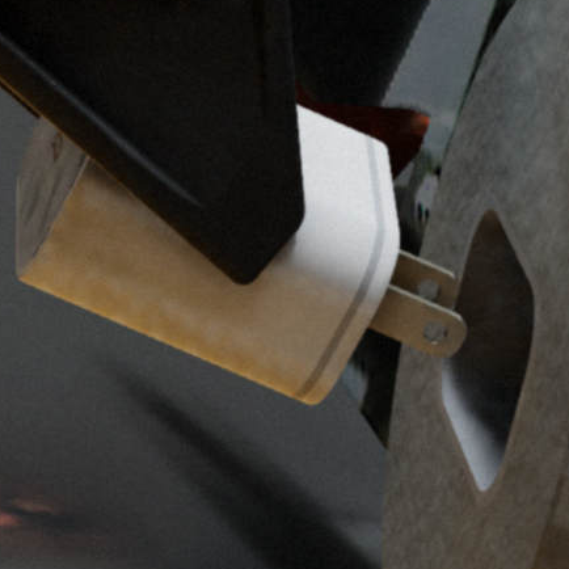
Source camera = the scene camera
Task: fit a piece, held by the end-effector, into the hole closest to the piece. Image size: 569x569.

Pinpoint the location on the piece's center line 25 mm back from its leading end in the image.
(288, 246)
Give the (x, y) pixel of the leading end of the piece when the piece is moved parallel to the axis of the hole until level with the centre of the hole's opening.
(491, 326)
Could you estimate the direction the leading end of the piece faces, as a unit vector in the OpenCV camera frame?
[0.90, 0.39, 0.18]
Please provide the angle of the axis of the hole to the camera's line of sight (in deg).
76
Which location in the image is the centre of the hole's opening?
(486, 347)
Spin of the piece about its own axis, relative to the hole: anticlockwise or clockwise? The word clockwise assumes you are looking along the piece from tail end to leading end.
clockwise
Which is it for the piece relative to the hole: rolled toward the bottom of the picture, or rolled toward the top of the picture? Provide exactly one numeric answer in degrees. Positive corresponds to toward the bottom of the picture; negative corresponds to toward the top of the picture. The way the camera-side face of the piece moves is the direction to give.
6
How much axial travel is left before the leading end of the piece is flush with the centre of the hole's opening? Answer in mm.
4.5 mm
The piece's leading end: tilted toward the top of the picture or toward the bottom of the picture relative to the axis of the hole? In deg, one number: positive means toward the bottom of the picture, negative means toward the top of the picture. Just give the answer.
13
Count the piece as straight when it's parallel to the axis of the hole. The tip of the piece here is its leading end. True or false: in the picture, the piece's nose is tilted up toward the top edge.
False
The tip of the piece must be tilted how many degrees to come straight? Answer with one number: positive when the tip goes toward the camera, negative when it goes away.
+2°
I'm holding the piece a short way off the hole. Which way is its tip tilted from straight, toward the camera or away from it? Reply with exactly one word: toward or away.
away
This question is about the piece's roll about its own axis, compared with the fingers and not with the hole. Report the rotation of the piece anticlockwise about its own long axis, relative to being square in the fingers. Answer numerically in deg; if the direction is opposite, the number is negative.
-19
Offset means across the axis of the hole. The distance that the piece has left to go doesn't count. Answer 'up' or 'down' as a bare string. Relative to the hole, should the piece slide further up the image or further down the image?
down
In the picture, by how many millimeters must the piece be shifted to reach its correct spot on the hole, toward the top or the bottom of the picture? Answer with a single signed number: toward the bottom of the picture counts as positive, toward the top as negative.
+2.9 mm
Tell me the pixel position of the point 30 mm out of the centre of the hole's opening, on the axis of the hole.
(266, 308)
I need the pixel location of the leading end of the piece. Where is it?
(458, 320)
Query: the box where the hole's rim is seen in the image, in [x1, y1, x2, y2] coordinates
[441, 211, 534, 488]
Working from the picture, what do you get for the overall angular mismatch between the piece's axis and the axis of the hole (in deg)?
13
